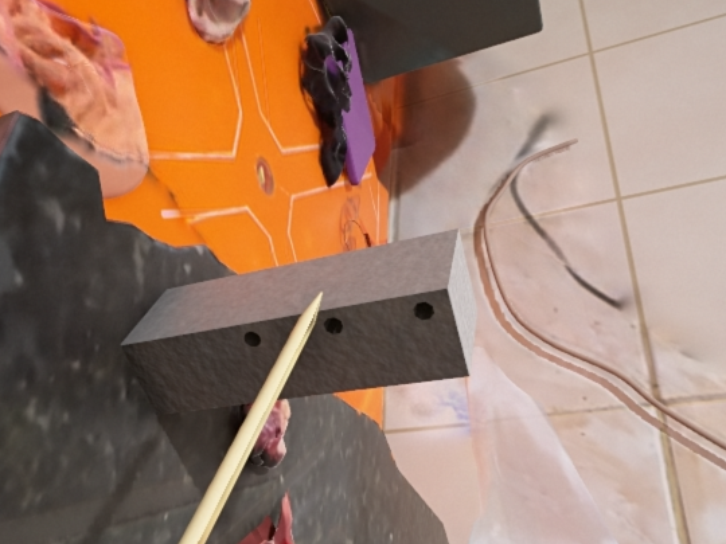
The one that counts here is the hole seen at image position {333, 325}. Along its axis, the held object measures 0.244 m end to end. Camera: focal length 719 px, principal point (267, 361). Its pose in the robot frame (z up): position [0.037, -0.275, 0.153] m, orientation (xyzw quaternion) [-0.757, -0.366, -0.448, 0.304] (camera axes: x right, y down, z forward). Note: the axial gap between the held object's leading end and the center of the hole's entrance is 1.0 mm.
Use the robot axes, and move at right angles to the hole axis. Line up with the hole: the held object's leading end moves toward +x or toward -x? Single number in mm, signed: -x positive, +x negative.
-12
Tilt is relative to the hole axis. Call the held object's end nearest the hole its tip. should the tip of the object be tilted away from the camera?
yes
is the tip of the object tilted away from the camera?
no
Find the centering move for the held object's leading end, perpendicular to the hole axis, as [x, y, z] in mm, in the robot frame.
[12.5, 0.0, -0.2]
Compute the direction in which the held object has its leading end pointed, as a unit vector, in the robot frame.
[-0.06, 1.00, 0.07]
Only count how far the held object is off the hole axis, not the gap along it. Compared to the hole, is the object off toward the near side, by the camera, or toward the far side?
Toward the near side, 10 mm.
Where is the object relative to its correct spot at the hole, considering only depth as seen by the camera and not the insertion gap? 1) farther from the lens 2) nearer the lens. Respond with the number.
2
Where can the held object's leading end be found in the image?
(321, 292)
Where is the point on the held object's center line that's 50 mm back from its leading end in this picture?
(267, 397)
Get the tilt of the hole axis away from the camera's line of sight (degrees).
33°
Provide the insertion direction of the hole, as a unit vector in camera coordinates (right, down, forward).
[0.28, -0.55, 0.79]
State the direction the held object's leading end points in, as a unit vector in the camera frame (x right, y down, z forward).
[0.33, -0.60, 0.73]
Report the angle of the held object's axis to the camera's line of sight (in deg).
36°
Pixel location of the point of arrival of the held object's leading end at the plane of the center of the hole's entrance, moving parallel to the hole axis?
(322, 291)
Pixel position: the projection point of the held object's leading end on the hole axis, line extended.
(332, 327)
